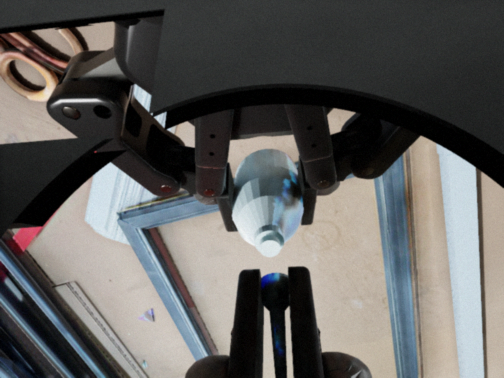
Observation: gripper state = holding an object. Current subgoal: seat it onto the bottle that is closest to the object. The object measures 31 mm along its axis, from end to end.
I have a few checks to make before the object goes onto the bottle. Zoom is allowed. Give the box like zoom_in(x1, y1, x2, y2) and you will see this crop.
zoom_in(200, 168, 410, 378)
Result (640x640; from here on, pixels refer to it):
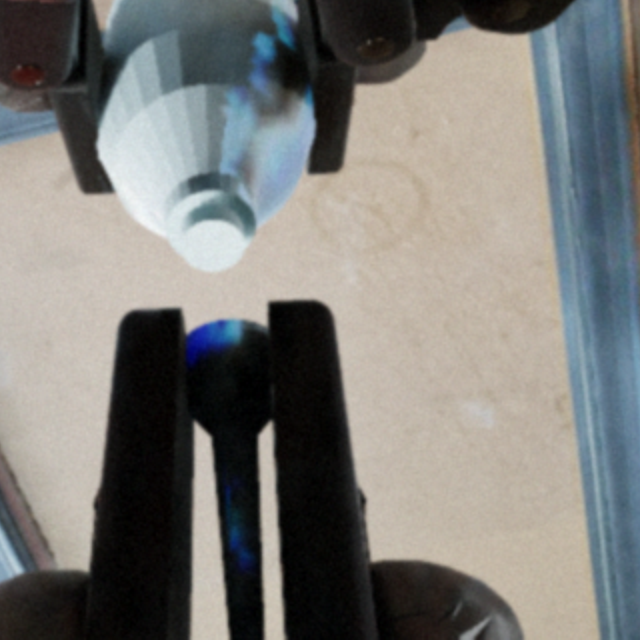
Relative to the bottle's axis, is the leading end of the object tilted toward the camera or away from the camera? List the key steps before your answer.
Leading end at (229, 358)
20 mm back along its center line: (241, 528)
If it were straight, that would be at (242, 510)
The difference has a component of 19.4 px away from the camera
At about 7.2 px/mm, that's 19.4 / 7.2 = 2.7 mm
Its tail end leans asin(2.7 / 20) = 8° that way, so its leading end points toward the camera
Answer: toward
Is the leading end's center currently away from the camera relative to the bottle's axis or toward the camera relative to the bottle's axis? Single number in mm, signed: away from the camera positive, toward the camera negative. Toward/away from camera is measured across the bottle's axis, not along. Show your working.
Leading end at (229, 358), bottle at (212, 246)
Gap along the axis ≈ 25.7 mm
Pushed straight on, it lands at (218, 223)
Its miss has a component of 22.5 px toward the camera
Scale that way ≈ 5.9 px/mm
Offset = 22.5 / 5.9 = 3.8 mm
Answer: -3.8
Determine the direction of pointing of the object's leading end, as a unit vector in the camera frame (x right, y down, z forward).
[0.01, -0.56, 0.83]
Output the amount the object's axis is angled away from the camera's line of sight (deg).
51
